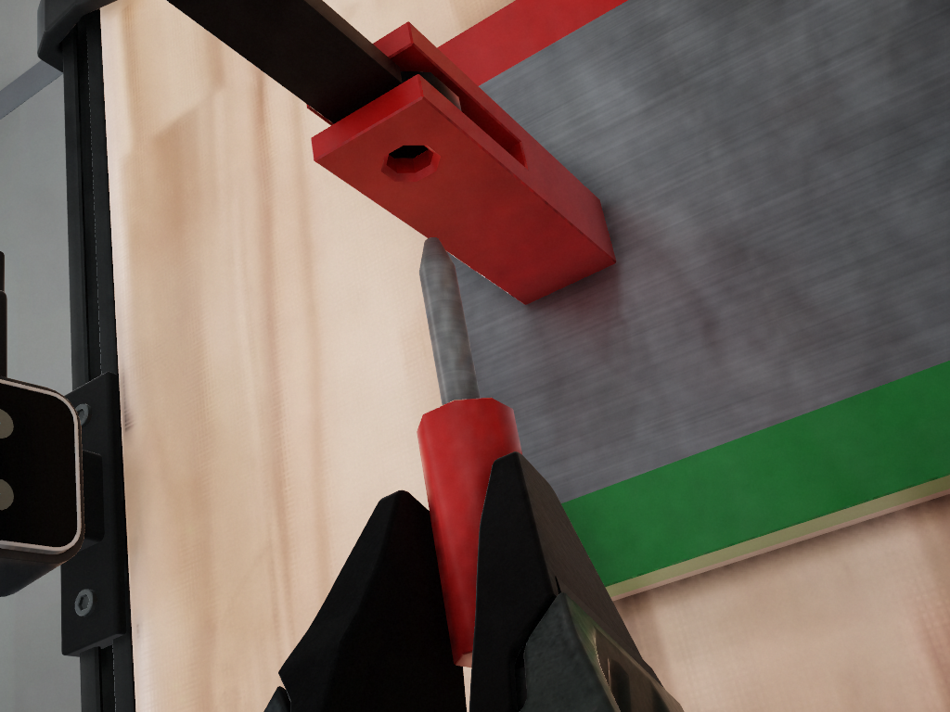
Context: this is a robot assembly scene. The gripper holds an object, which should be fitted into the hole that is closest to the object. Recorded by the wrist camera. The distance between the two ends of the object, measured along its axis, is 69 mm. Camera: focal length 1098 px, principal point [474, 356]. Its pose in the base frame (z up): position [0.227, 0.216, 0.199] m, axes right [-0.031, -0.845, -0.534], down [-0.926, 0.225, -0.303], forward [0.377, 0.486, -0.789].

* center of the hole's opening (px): [410, 163]
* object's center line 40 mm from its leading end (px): [472, 460]
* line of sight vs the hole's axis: 52.8 degrees

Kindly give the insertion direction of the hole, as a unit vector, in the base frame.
[0.99, 0.16, 0.00]
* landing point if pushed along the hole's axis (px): [421, 184]
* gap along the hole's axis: 12 mm
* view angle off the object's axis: 56.3 degrees
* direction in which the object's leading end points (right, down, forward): [-0.17, -0.87, 0.46]

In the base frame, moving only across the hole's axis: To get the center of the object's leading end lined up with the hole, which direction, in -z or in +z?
+z

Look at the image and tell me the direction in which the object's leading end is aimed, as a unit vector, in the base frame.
[0.99, 0.17, -0.01]
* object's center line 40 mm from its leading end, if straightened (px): [471, 461]
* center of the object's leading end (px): [431, 240]

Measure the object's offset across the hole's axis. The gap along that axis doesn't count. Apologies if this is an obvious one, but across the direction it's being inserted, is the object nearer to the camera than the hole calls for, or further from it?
further

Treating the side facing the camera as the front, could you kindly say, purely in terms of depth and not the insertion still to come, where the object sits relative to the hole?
Behind it

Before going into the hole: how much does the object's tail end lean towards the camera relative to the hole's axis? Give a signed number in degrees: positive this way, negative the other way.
0.6

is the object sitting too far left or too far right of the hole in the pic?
too far right

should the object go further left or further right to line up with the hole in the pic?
further left
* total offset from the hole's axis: 6 mm
